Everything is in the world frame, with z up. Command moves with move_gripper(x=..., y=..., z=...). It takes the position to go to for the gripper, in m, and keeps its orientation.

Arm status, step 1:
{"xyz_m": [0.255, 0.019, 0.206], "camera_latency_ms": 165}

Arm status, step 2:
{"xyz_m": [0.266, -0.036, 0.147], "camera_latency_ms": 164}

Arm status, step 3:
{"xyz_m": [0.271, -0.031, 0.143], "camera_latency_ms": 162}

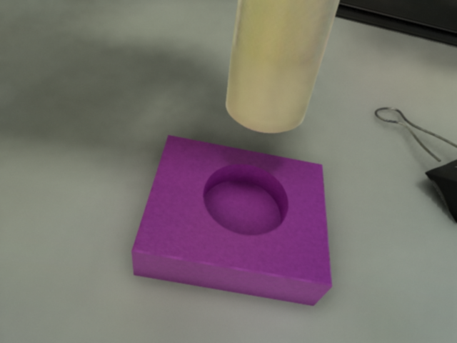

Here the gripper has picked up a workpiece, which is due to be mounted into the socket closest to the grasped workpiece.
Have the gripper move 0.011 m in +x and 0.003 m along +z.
move_gripper(x=0.282, y=-0.031, z=0.146)

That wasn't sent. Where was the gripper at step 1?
[0.255, 0.019, 0.206]

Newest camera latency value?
162 ms

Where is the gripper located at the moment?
[0.271, -0.031, 0.143]
